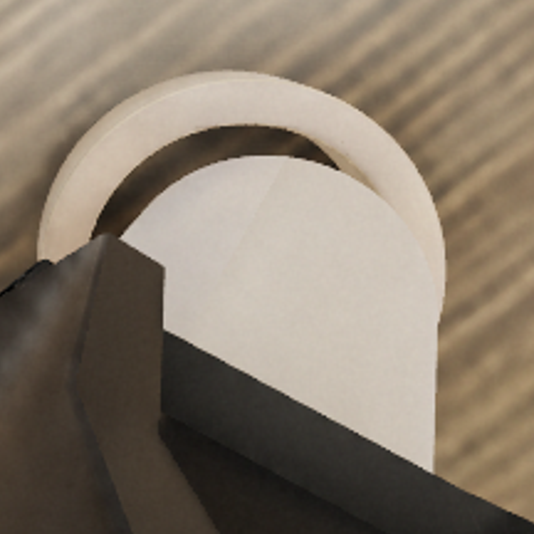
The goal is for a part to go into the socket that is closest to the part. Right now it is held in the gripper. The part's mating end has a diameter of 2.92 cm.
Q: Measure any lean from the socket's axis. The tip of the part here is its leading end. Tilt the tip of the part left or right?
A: Left

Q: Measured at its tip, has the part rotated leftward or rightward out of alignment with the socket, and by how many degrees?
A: Rightward, 16°

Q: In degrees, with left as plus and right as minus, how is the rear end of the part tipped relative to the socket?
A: +16°

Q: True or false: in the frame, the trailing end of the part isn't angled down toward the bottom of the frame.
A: False

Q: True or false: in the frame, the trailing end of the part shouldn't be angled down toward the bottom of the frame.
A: True

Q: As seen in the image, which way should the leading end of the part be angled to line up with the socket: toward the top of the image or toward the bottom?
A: bottom
